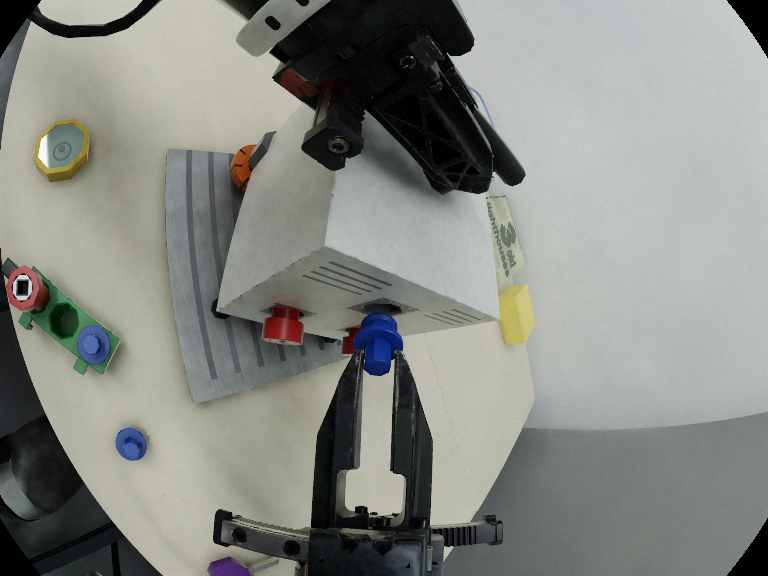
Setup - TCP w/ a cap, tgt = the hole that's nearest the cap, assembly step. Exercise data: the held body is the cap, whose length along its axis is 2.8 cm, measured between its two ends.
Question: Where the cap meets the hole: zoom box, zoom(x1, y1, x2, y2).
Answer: zoom(320, 280, 440, 400)
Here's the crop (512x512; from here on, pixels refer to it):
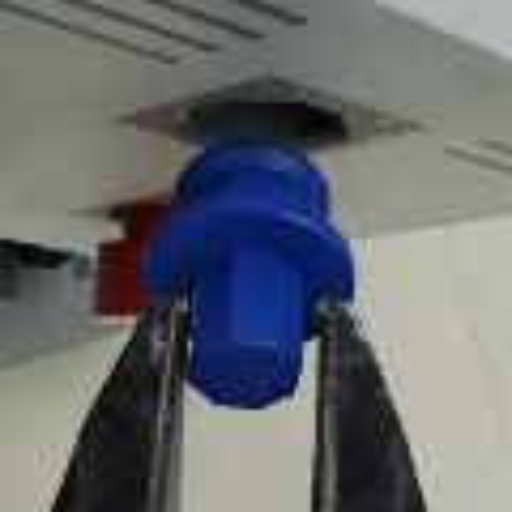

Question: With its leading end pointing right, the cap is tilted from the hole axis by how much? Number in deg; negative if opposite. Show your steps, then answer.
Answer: Leading end at [252, 188]
20 mm back along its center line: [246, 318]
If it were straight, that would be at [245, 360]
The difference has a component of 0.1 px left
At about 9.27 px/mm, that's 0.1 / 9.27 = 0.0 mm
Its rear end leans asin(0.0 / 20) = 0° that way
Answer: 0

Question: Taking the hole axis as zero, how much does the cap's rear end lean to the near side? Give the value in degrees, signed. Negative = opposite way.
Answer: 34

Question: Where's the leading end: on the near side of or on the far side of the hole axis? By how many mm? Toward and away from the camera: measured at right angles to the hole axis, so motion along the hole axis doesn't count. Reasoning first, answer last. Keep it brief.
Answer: Leading end at [252, 188], hole at [262, 123]
Gap along the axis ≈ 8.3 mm
Pushed straight in, it lands at [254, 118]
Its miss has a component of 4.8 px to the near side
Scale that way ≈ 2.33 px/mm
Offset = 4.8 / 2.33 = 2.1 mm
Answer: near side, 2.1 mm
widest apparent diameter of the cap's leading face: 148 px
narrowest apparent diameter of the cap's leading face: 108 px
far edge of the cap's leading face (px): [250, 240]
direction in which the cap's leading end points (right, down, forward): [0.02, -0.59, 0.81]
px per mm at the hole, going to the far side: 2.3
